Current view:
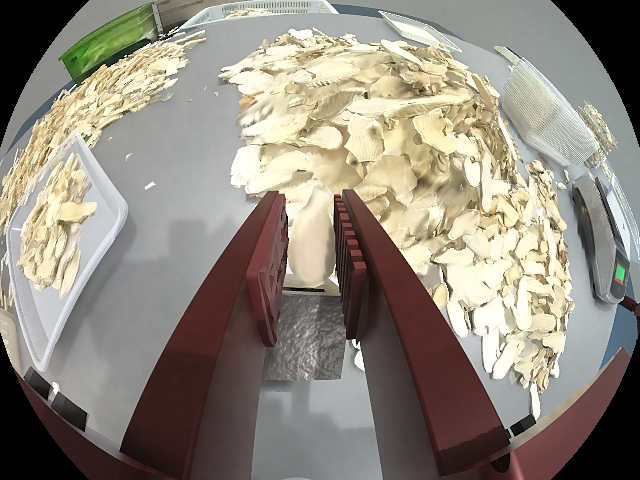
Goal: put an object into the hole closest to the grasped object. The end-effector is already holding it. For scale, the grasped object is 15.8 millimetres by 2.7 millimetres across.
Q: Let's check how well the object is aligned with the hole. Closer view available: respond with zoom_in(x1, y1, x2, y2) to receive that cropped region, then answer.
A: zoom_in(200, 130, 430, 360)
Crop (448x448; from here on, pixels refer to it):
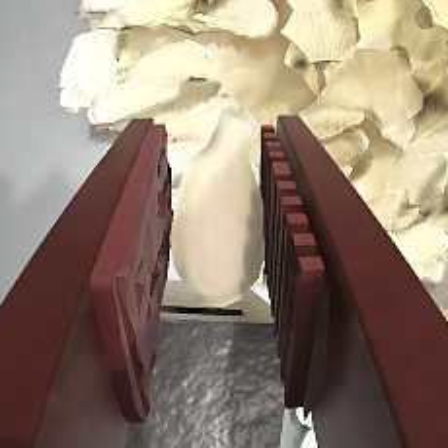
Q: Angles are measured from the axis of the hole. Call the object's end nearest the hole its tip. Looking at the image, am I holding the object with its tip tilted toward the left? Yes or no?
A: Yes
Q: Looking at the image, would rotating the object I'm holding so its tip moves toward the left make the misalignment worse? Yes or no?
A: Yes
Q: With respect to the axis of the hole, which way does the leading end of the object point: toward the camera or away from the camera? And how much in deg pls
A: 13 degrees toward
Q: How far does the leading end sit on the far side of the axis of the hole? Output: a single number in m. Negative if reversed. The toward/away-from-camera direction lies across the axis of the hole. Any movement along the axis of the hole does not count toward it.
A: -0.006
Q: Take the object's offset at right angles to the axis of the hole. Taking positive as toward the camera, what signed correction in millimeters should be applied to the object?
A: -6 mm
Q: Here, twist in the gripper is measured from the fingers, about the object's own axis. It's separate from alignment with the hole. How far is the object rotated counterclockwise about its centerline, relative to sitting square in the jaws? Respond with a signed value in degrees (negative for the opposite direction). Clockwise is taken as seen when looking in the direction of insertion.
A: 7
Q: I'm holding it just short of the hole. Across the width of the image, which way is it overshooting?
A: To the right.
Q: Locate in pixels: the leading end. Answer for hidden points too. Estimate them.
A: [213, 306]
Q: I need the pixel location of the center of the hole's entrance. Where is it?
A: [192, 310]
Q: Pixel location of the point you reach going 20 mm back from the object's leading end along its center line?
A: [226, 185]
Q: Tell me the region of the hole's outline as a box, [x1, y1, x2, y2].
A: [137, 303, 248, 316]
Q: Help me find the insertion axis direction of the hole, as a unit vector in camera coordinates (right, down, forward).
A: [-0.08, 1.00, 0.00]
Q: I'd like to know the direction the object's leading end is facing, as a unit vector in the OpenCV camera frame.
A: [-0.10, 0.97, -0.23]
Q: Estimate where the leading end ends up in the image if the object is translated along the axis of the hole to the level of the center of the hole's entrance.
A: [212, 320]
